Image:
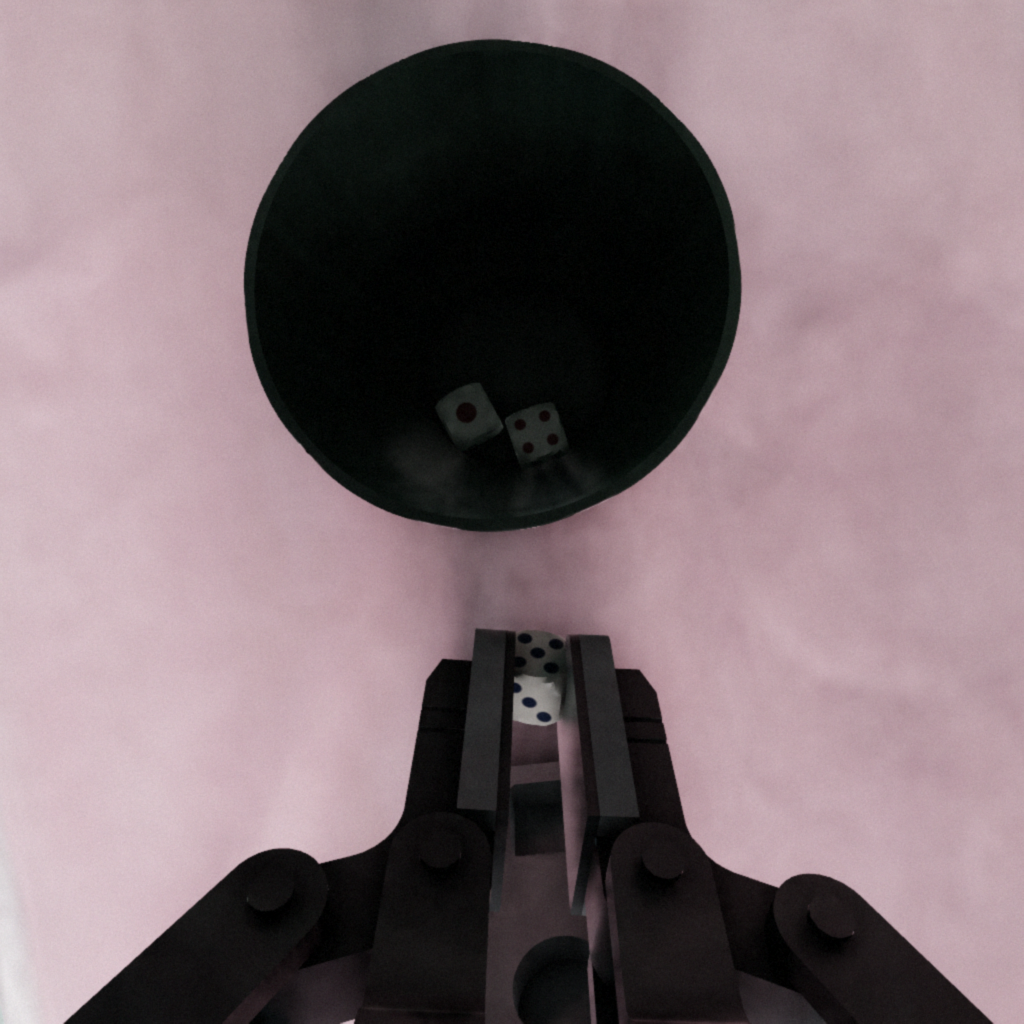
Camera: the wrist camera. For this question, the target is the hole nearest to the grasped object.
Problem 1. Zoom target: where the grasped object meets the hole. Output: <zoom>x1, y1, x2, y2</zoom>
<zoom>350, 570, 720, 940</zoom>
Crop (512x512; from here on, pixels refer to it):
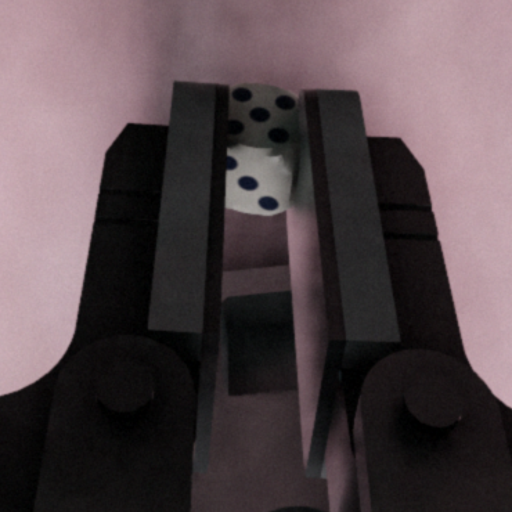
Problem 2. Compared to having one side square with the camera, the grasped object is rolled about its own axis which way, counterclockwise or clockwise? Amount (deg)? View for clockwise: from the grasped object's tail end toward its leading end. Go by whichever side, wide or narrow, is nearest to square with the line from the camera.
clockwise, 5.0 degrees
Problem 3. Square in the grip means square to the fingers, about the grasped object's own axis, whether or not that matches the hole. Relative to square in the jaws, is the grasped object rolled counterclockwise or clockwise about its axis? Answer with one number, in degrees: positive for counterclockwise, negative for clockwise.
-10.1
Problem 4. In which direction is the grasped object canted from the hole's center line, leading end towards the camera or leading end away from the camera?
away
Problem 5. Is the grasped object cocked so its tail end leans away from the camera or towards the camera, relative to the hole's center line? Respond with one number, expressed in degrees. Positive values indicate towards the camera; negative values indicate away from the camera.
+5.4
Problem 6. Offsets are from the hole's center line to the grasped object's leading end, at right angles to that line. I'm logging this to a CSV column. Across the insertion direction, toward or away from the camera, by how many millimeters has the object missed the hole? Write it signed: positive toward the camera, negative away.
1.8
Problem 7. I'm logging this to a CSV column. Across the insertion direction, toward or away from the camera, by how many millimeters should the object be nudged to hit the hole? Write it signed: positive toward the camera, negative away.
-1.8
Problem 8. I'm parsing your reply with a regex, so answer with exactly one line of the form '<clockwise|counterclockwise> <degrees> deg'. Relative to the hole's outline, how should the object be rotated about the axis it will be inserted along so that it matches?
counterclockwise 11.9 deg
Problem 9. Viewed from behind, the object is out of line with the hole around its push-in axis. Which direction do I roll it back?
Counterclockwise
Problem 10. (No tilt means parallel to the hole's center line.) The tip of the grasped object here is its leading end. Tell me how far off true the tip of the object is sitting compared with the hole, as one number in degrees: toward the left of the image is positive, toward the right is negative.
10.7°
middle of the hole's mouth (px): (279, 339)
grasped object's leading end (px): (252, 180)
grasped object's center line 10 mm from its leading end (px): (258, 124)
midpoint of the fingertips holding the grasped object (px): (260, 182)
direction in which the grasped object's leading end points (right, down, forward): [-0.06, 0.82, 0.57]
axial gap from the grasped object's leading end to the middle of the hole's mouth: 33.1 mm
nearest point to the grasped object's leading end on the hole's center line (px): (251, 169)
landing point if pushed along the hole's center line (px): (281, 349)
